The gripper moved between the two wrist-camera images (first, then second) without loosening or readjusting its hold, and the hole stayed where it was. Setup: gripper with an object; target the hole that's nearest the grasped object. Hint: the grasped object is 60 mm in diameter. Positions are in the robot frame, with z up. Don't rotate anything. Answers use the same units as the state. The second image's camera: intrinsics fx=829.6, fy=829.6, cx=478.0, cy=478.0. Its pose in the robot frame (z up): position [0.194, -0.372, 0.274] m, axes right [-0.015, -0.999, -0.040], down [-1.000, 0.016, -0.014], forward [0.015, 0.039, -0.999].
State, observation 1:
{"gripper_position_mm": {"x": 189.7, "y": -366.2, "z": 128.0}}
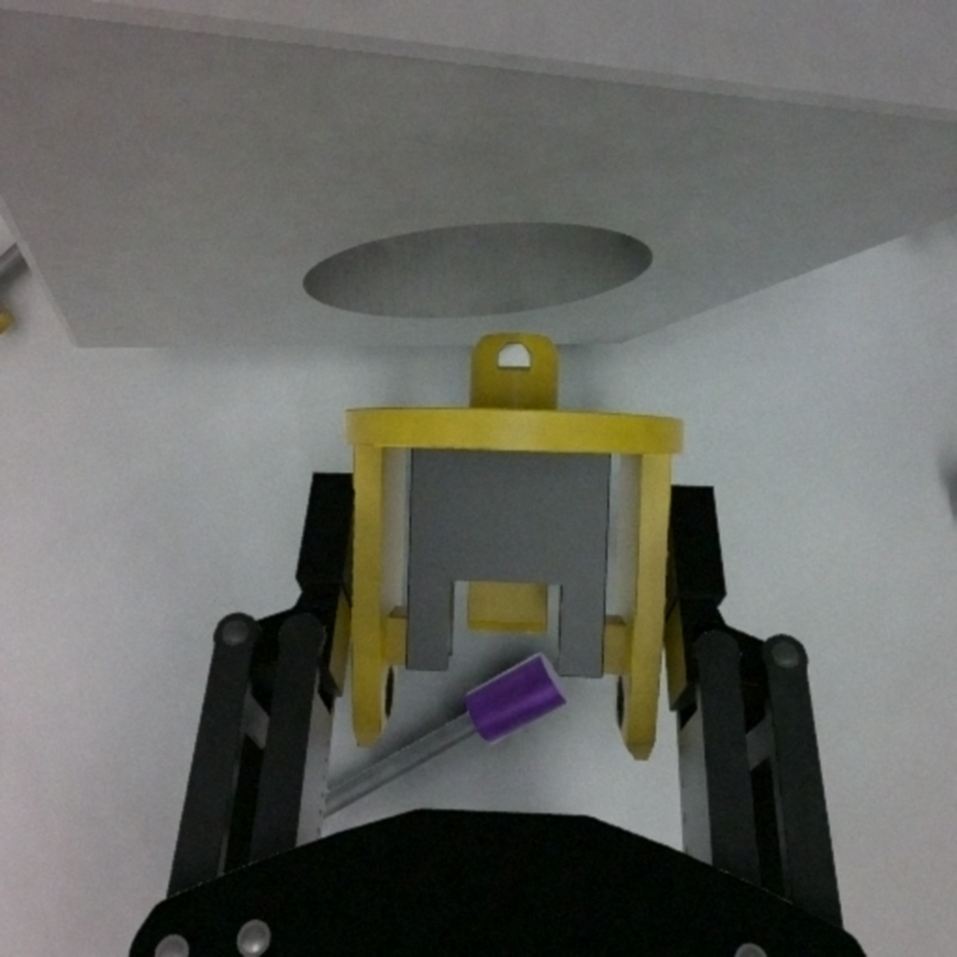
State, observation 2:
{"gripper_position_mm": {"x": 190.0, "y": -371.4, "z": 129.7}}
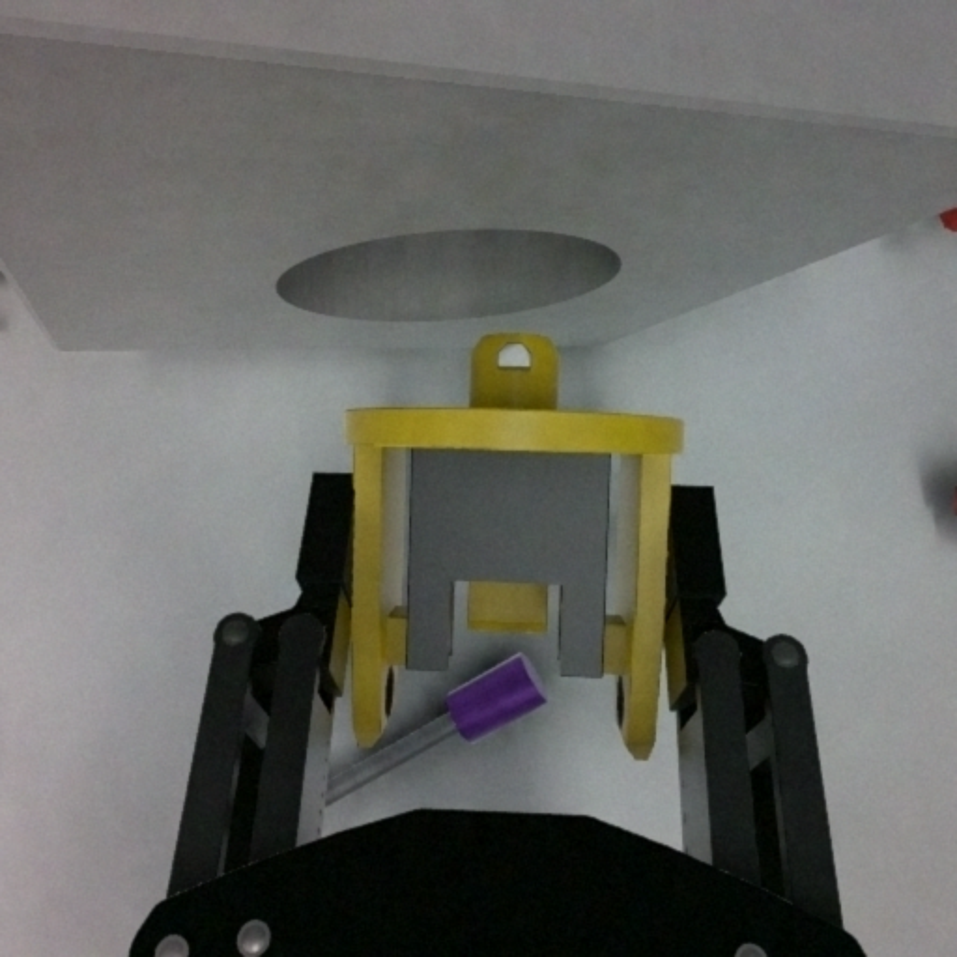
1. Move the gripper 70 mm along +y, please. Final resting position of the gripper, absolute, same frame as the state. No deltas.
{"x": 190.0, "y": -301.4, "z": 129.7}
